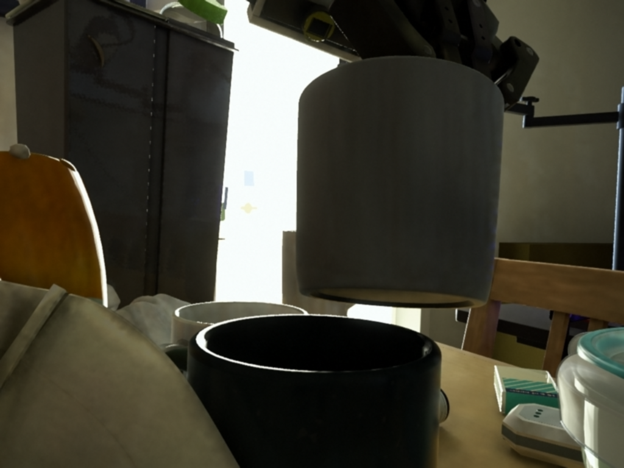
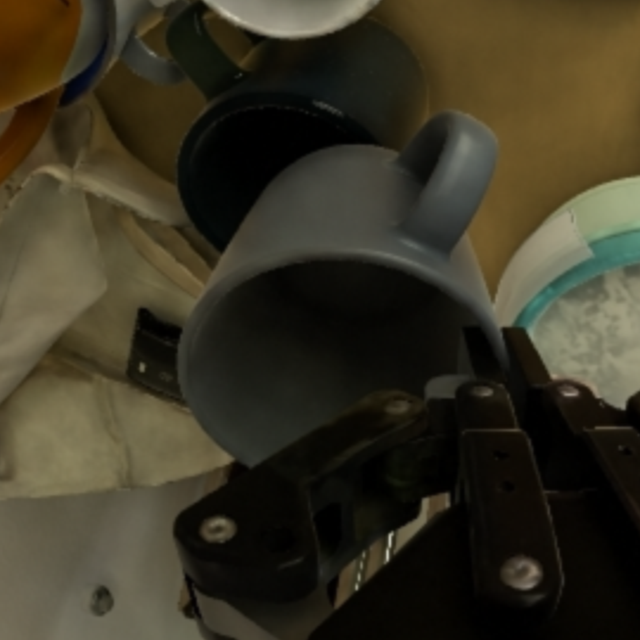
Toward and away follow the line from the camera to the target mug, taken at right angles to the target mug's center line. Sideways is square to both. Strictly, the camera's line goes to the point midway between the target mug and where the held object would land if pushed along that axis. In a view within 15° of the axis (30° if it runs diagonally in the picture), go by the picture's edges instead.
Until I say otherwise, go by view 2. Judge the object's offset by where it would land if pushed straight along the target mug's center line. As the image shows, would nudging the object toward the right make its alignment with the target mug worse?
Yes

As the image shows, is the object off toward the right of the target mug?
Yes

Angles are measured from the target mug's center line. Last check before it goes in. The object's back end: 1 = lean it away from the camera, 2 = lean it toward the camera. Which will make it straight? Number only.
1

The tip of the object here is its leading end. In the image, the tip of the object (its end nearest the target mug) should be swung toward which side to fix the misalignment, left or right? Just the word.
right

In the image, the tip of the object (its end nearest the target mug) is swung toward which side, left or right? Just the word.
left

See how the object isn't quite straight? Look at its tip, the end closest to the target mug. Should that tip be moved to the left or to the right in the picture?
Right
